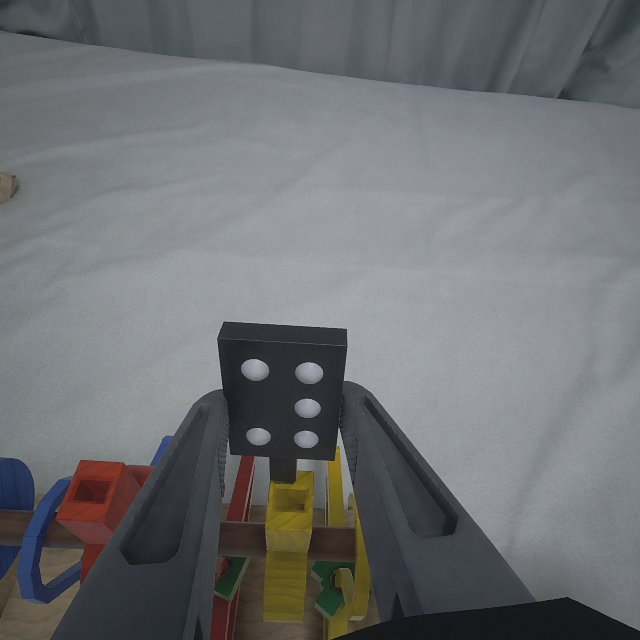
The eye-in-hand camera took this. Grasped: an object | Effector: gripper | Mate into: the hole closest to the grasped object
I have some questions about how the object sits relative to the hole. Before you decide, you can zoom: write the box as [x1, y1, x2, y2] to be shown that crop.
[200, 400, 340, 540]
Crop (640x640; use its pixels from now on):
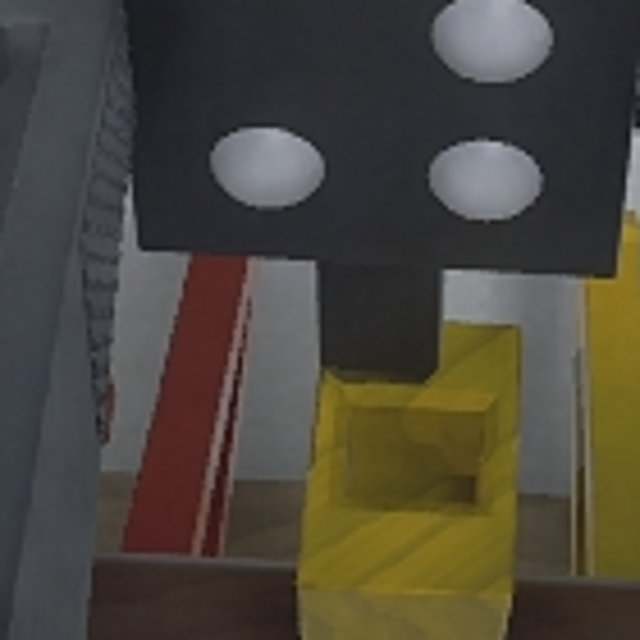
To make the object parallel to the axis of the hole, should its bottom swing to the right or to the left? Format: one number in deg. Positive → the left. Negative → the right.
1
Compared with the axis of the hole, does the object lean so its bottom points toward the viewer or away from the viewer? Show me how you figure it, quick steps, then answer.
If it were straight, the object would be seen about 21° from end-on
It's seen about 34° from end-on
Its tail end leans 34 - 21 = 13° away from the viewer, so its bottom points toward the viewer
Final answer: toward
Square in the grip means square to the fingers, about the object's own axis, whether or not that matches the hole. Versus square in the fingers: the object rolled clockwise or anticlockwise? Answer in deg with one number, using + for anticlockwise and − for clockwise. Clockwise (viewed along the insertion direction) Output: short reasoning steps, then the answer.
Across its bottom, its midline runs from (331, 361) to (433, 367)
Square in the fingers, that would run from (330, 368) to (433, 360)
So it's rolled about 9° clockwise
Final answer: -9
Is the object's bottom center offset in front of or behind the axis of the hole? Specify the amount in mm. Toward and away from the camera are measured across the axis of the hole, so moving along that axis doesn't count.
behind, 4.8 mm
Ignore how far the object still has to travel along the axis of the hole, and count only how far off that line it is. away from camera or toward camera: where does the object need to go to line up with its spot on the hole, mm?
toward camera, 4.8 mm
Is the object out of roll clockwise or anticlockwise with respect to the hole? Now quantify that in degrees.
clockwise, 1°
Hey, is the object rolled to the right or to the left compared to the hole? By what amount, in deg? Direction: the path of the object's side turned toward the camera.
left, 1°
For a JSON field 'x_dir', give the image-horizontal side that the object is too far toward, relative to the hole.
left
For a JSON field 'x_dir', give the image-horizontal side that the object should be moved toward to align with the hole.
right
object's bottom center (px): (382, 364)
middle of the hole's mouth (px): (414, 449)
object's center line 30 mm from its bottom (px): (382, 58)
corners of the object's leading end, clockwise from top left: (334, 336), (436, 342), (431, 393), (327, 387)
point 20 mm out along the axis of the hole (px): (420, 333)
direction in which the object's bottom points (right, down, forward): [-0.05, 0.82, 0.57]
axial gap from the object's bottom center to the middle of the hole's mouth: 2.4 mm
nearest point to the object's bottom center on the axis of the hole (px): (415, 436)
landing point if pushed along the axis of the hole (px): (382, 378)
